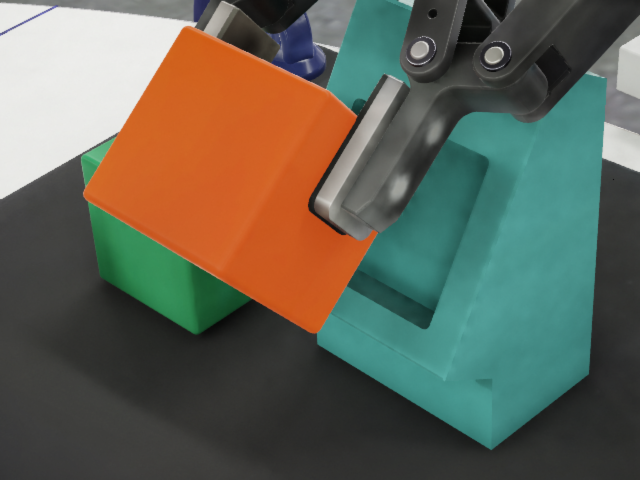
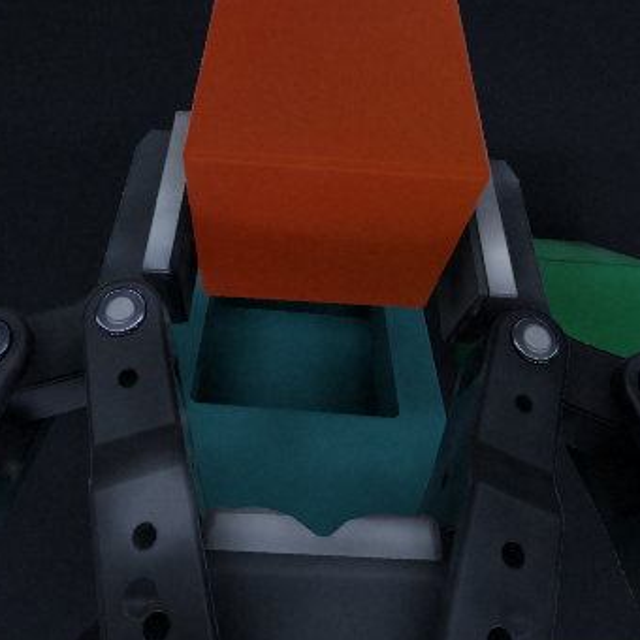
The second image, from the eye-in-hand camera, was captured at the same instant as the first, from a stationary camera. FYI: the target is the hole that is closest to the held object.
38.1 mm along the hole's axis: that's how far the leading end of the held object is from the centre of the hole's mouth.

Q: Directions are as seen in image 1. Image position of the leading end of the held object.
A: (298, 215)
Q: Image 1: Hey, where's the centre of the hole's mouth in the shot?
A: (390, 211)
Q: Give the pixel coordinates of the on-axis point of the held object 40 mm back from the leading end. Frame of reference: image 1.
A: (221, 159)
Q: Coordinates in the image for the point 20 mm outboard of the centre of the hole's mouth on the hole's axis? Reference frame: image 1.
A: (346, 208)
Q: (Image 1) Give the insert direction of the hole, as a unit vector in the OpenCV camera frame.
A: [0.64, 0.03, 0.77]
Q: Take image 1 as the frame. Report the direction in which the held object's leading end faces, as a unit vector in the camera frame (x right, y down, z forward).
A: [0.46, 0.32, 0.83]
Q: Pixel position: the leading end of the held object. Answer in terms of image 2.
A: (316, 209)
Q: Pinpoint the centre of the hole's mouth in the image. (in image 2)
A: (297, 327)
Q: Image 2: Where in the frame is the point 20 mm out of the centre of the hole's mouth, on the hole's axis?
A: (306, 273)
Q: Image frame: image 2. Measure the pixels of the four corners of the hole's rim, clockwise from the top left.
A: (216, 256), (379, 272), (400, 418), (189, 402)
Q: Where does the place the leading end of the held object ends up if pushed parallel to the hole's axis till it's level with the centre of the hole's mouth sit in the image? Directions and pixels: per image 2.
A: (298, 319)
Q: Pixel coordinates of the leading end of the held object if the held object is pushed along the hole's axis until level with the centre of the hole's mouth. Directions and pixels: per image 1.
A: (386, 221)
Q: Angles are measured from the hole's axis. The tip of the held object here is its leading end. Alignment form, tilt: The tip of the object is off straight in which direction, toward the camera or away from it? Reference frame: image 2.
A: The tip is off straight by 20° away from the camera.
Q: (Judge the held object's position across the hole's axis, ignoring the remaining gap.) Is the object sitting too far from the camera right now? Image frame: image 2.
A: Yes
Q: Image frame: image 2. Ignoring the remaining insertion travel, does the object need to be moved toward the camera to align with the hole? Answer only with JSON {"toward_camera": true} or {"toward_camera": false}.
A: {"toward_camera": true}
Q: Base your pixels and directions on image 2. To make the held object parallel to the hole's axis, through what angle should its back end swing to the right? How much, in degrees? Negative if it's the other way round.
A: +1
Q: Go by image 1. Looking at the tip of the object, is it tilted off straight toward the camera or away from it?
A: Away
